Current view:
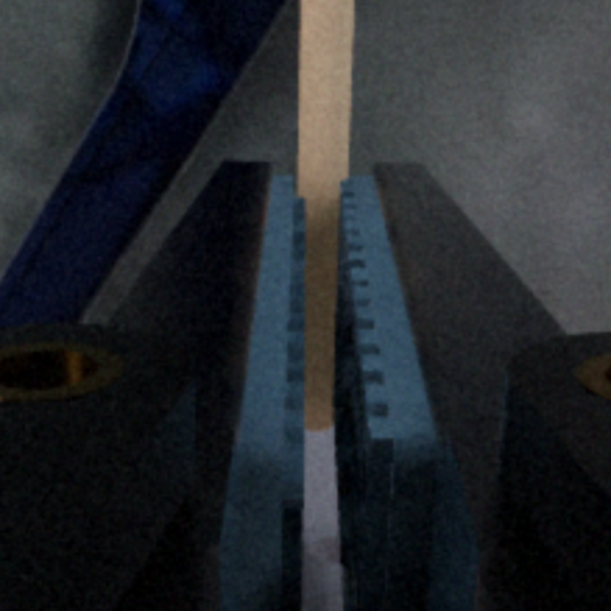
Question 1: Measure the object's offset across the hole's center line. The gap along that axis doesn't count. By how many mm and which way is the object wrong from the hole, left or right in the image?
2.7 mm left
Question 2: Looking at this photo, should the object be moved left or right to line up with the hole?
It should be moved right.
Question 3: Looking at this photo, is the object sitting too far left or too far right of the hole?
It's sitting too far left.
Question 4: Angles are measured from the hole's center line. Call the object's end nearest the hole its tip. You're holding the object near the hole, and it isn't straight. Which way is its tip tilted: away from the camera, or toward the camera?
away
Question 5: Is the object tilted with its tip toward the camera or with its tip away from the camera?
It's tilted 5° with its tip away from the camera.
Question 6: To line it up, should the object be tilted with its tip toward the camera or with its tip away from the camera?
Tilt it 5° with its tip toward the camera.
